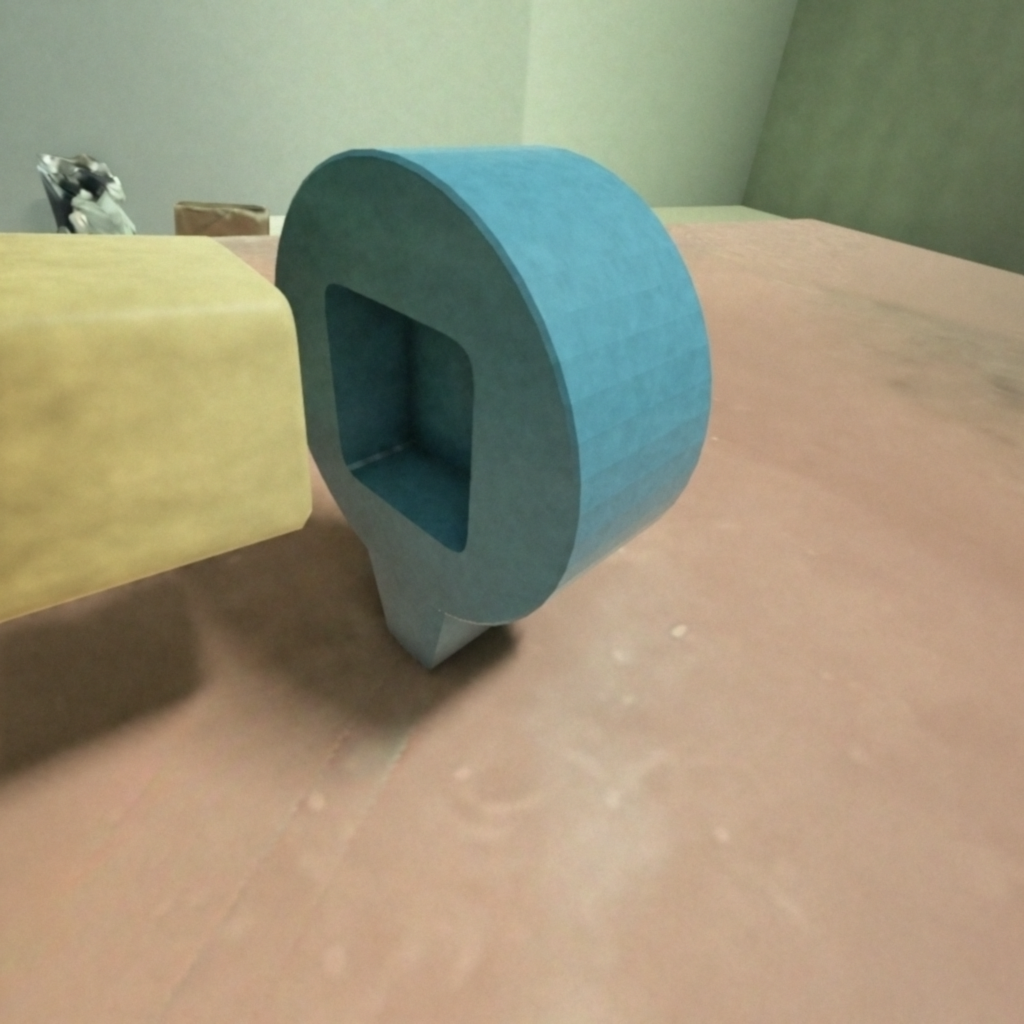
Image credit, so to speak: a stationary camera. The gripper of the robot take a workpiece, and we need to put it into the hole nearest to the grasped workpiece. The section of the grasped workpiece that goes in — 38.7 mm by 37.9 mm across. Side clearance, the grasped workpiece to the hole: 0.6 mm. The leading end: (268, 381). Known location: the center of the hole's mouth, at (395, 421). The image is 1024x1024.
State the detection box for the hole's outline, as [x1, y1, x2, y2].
[320, 275, 475, 563]
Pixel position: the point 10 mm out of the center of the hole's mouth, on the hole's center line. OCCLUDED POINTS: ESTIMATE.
(345, 440)
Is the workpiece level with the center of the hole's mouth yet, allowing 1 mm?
no
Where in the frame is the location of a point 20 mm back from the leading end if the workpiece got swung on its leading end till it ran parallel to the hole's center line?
(134, 417)
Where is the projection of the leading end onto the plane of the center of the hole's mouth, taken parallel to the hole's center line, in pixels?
(352, 358)
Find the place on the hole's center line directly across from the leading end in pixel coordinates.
(314, 451)
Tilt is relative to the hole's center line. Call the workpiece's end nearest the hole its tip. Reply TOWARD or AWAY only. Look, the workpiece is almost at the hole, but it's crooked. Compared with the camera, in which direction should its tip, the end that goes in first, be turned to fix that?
AWAY
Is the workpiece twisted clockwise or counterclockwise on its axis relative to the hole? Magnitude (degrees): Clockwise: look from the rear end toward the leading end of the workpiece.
counterclockwise, 1 deg
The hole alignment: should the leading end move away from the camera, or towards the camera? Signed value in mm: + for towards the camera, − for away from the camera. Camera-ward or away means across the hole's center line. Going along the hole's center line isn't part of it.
+7
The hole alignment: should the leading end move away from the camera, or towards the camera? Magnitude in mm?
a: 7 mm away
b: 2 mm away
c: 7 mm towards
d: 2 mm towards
c
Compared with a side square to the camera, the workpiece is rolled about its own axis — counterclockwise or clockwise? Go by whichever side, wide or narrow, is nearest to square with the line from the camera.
clockwise
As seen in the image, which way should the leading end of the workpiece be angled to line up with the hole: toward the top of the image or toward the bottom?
top
